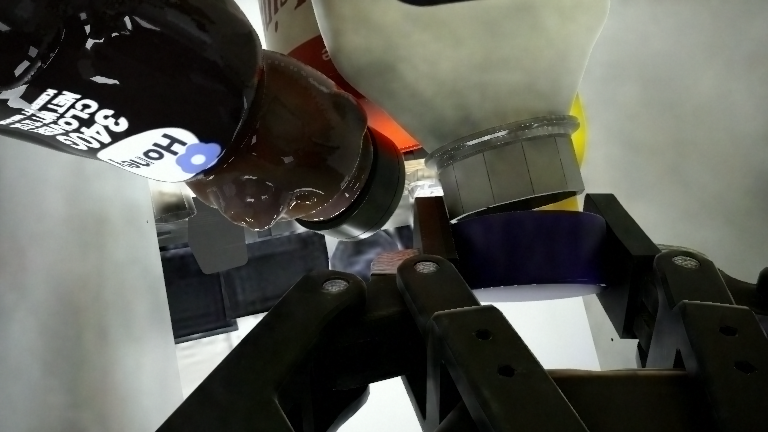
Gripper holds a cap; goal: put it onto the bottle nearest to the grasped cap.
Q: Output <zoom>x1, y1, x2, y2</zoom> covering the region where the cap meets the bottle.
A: <zoom>350, 100, 650, 400</zoom>
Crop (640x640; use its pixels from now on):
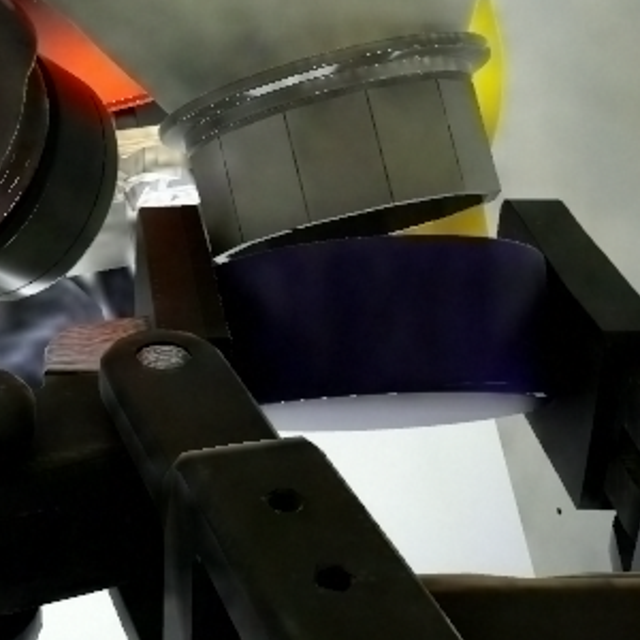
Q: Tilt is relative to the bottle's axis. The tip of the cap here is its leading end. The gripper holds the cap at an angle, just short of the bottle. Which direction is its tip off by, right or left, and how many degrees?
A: Right, 9.3 degrees
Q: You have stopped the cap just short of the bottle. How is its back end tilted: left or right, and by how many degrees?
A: Left, 9.3°
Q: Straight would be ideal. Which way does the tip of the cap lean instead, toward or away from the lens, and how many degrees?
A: Away from the lens, 8.4°
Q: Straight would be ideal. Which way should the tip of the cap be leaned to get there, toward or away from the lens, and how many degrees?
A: Toward the lens, 8.4°
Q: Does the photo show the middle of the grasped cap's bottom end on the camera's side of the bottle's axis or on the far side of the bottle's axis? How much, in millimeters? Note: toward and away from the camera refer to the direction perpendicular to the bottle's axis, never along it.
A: Unclear from this view: somewhere between 11 mm to the camera's side and 1 mm to the far side. A closer look or another angle would help.
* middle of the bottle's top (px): [354, 230]
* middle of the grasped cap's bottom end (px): [363, 272]
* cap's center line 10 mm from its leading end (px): [368, 355]
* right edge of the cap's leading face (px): [545, 259]
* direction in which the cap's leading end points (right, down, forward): [-0.02, -0.97, 0.24]
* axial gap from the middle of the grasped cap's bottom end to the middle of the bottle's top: 5 mm
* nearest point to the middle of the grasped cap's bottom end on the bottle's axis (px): [364, 273]
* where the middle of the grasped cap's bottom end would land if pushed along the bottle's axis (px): [352, 228]
